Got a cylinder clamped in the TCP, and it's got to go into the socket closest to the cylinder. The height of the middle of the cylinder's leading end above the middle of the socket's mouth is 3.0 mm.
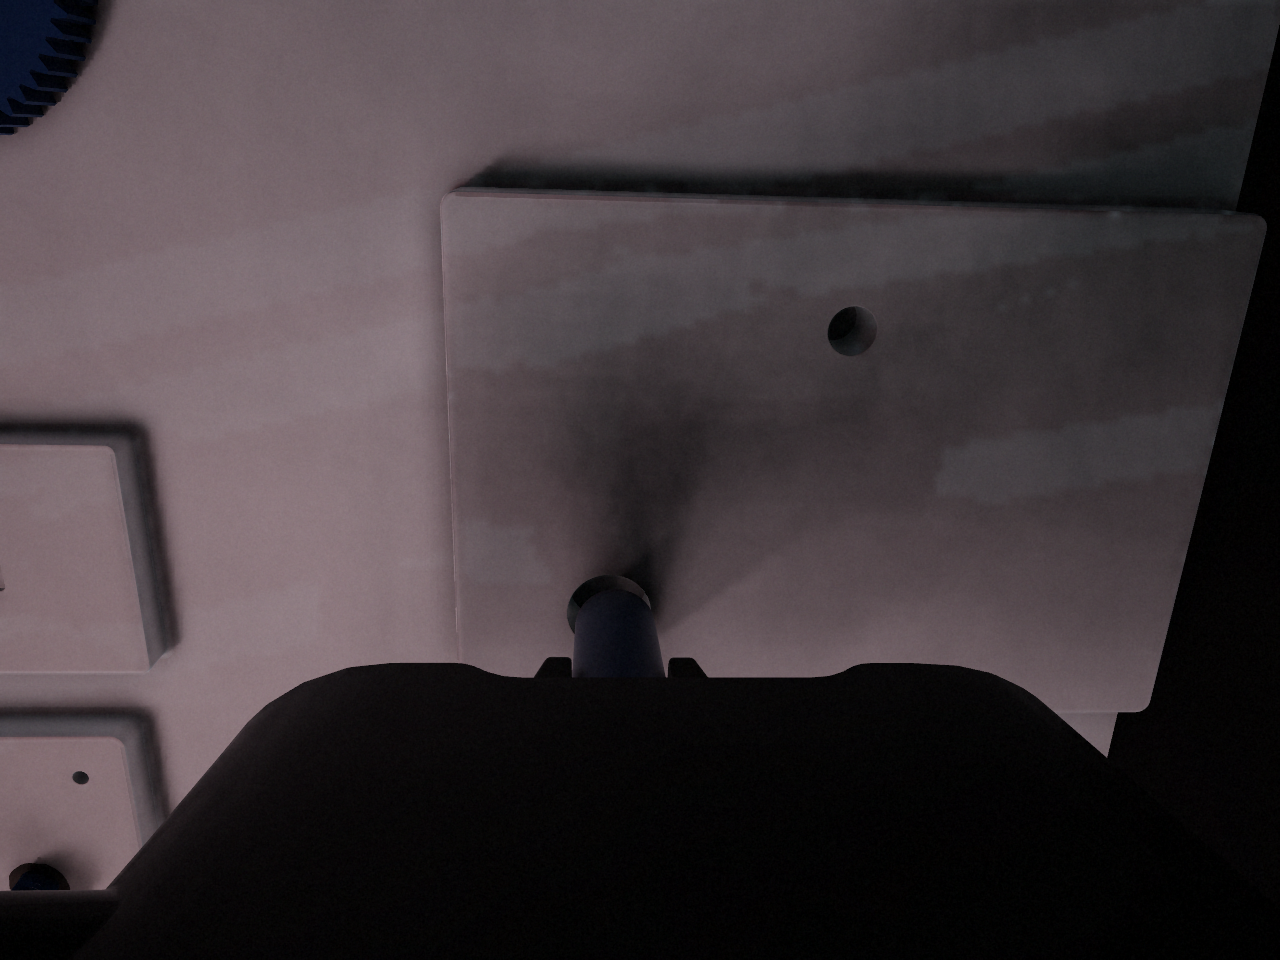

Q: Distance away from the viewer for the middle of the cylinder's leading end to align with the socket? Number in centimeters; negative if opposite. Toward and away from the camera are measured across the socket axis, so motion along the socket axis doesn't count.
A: -0.16
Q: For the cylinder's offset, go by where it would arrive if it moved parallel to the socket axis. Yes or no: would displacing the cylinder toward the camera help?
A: Yes
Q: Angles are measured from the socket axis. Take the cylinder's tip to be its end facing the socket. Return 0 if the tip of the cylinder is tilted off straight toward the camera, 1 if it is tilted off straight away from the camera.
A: 1
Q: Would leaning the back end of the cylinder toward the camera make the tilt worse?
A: Yes
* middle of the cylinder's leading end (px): (615, 626)
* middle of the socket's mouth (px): (609, 613)
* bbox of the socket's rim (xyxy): [567, 575, 650, 649]
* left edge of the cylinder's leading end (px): (575, 629)
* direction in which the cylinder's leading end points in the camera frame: [-0.05, -0.18, 0.98]
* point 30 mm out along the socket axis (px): (613, 694)
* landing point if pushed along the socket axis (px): (614, 619)
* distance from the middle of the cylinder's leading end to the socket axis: 0.19 cm
